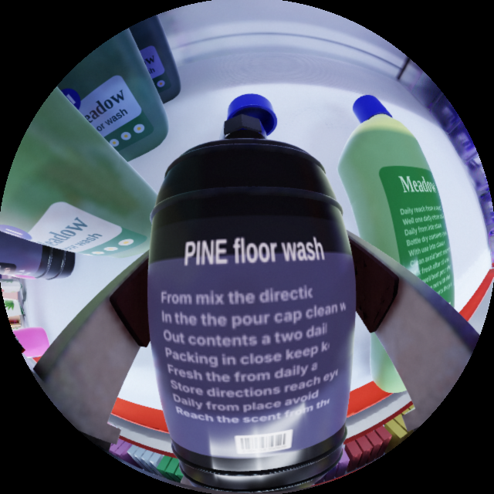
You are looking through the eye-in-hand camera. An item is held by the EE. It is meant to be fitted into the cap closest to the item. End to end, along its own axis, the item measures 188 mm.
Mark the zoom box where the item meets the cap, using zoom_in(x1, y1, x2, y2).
zoom_in(120, 80, 340, 300)
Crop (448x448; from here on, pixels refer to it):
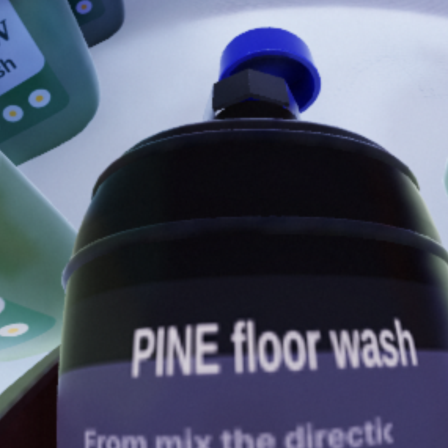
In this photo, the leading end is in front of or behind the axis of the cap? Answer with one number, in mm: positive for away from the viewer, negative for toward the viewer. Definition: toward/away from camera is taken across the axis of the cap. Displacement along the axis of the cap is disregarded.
-3
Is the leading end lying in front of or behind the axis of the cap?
in front
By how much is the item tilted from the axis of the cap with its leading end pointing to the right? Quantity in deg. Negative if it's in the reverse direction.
0
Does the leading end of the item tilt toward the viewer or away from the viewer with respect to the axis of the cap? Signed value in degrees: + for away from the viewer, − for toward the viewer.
9
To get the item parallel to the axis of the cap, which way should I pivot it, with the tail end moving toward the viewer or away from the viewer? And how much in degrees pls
9° away
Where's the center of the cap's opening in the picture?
(269, 89)
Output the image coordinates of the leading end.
(250, 107)
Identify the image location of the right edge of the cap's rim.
(315, 86)
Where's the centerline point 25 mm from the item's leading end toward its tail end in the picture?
(254, 161)
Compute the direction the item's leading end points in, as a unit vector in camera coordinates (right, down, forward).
[-0.05, -0.95, 0.31]
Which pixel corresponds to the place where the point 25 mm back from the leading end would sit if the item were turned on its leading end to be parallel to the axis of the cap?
(255, 171)
